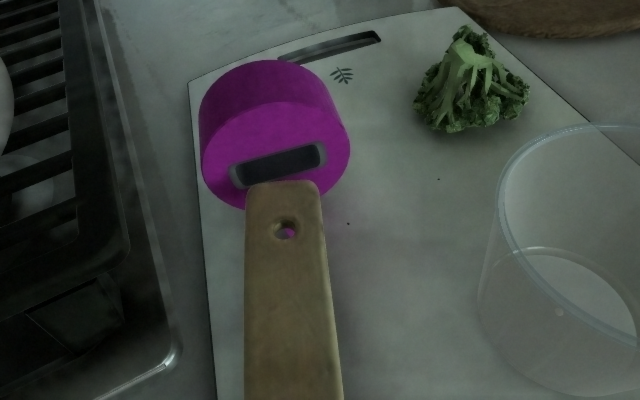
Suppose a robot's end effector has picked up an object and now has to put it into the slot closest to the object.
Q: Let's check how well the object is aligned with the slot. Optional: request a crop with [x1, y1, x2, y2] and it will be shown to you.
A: [140, 20, 520, 400]
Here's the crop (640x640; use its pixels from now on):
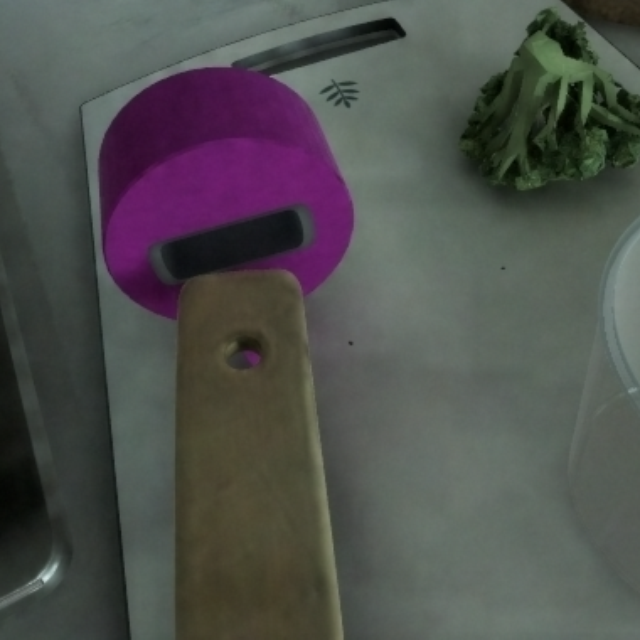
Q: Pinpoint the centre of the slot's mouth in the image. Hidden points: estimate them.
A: (233,245)
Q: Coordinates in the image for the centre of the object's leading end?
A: (240,276)
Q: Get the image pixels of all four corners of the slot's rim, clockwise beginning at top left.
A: (155,246), (298,206), (306,245), (173,282)
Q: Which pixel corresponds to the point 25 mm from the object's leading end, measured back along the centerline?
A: (245,382)
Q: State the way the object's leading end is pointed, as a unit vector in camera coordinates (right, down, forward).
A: [-0.09, -0.84, 0.54]
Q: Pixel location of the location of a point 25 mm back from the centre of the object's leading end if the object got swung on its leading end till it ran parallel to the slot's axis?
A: (262,371)
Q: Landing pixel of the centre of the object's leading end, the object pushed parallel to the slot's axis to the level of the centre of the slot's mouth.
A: (232,245)
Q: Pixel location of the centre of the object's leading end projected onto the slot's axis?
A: (240,275)
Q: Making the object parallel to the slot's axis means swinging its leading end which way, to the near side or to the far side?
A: far side
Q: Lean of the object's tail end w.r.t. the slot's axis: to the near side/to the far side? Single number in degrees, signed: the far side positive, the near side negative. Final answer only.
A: 6.2
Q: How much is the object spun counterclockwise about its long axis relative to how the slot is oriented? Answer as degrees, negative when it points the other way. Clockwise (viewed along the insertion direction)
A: -6.8
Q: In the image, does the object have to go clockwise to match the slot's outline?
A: No.
